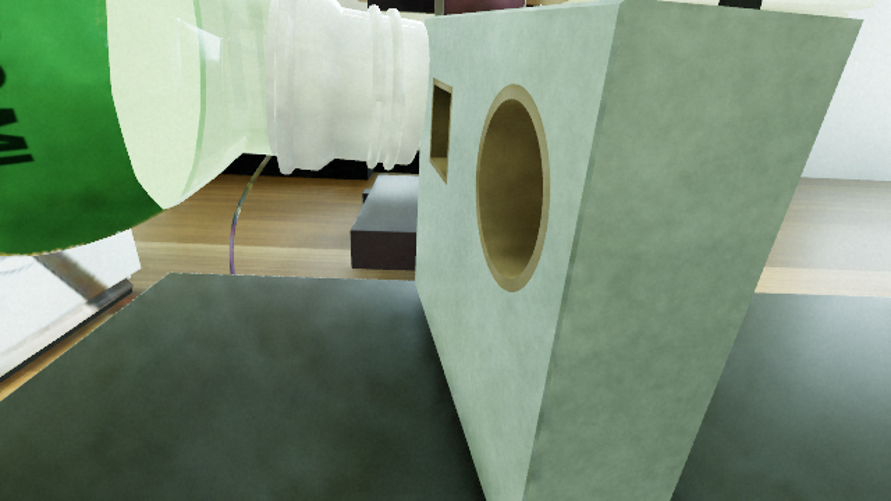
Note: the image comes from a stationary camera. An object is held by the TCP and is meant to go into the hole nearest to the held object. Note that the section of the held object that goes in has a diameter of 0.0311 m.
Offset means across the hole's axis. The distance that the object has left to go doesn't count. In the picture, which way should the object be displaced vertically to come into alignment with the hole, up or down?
Down
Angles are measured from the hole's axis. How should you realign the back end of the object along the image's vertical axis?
Tilt it down
